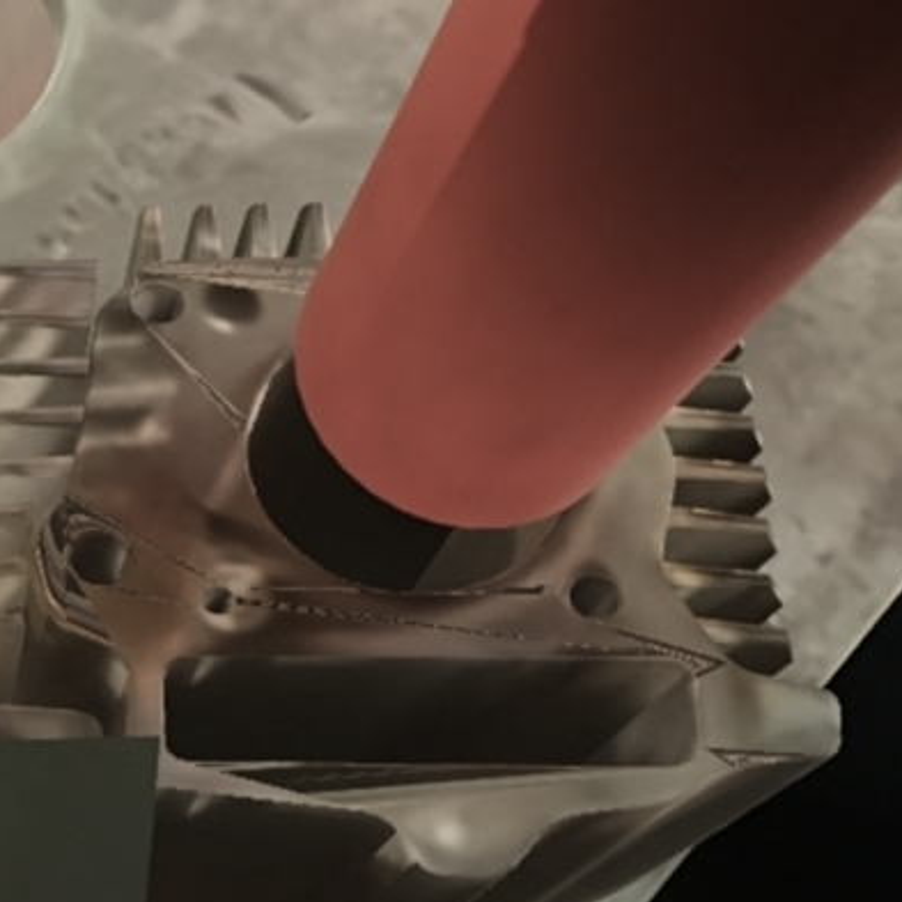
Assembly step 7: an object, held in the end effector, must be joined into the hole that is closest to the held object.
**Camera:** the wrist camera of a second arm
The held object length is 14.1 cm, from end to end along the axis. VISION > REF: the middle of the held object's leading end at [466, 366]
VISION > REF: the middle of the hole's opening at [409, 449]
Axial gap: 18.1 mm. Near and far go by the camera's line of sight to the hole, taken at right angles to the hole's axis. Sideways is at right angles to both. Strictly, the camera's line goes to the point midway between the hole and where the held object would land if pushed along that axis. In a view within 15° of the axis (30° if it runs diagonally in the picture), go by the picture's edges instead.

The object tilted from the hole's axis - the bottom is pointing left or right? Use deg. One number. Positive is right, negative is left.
-5.9

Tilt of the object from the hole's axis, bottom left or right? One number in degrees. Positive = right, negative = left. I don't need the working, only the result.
-5.9

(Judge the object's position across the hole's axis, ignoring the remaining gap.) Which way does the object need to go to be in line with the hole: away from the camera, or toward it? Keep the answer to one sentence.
It needs to go away from the camera.

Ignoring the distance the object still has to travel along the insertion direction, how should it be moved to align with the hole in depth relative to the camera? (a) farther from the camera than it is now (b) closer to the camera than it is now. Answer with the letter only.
a

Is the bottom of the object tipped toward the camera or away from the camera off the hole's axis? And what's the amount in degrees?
1.0° away

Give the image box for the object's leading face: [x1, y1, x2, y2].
[295, 211, 634, 528]

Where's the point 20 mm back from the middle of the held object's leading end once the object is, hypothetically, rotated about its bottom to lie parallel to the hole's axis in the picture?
[562, 200]

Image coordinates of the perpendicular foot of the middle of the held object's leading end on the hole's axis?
[476, 332]

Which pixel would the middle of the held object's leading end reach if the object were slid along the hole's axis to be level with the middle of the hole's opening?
[399, 481]
